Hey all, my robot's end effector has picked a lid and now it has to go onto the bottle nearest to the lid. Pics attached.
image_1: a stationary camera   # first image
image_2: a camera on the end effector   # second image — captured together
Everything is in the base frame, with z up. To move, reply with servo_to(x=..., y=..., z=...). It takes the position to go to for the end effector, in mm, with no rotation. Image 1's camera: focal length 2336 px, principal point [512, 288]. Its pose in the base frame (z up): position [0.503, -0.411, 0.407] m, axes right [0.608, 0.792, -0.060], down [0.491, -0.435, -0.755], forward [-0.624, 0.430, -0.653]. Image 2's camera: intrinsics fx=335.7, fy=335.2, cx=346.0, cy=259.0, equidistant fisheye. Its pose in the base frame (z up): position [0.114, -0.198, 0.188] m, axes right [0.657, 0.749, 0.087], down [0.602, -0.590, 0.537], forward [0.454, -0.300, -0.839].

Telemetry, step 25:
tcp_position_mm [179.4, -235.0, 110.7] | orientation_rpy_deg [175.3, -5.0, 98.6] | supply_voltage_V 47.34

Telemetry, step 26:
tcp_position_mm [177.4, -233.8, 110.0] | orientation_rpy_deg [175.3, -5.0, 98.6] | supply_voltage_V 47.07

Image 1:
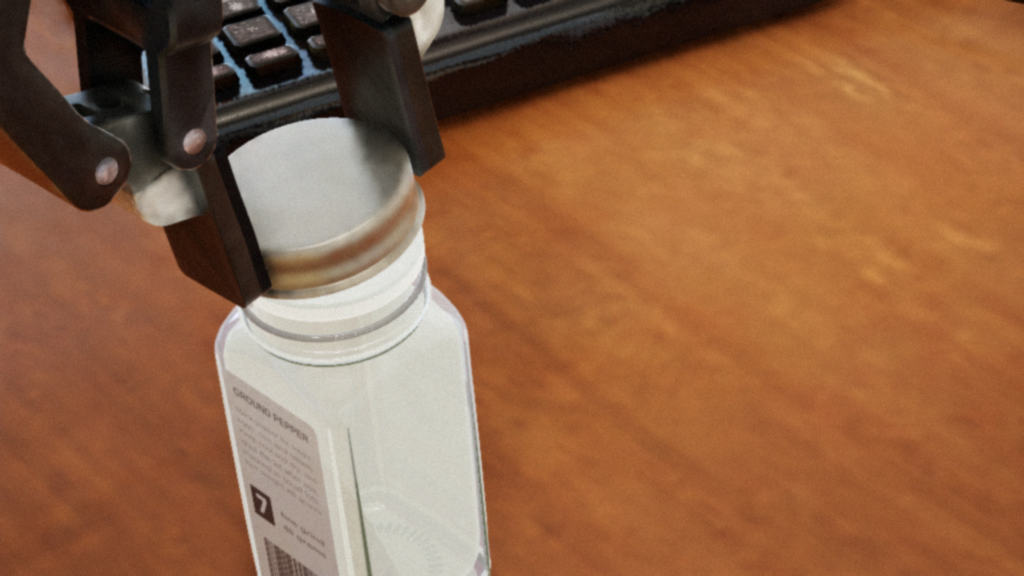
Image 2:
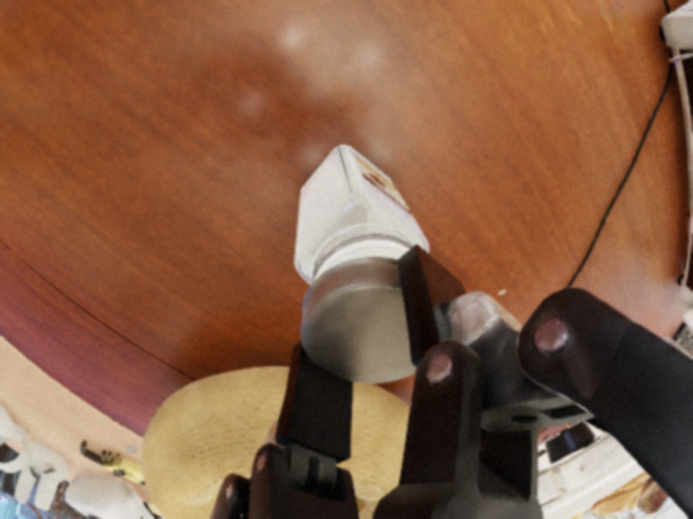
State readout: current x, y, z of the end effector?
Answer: [177.4, -233.8, 110.0]
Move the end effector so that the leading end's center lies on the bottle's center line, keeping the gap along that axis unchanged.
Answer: servo_to(x=176.7, y=-231.9, z=110.0)
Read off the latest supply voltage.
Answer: 47.07 V
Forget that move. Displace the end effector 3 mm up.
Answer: servo_to(x=177.4, y=-233.8, z=113.0)
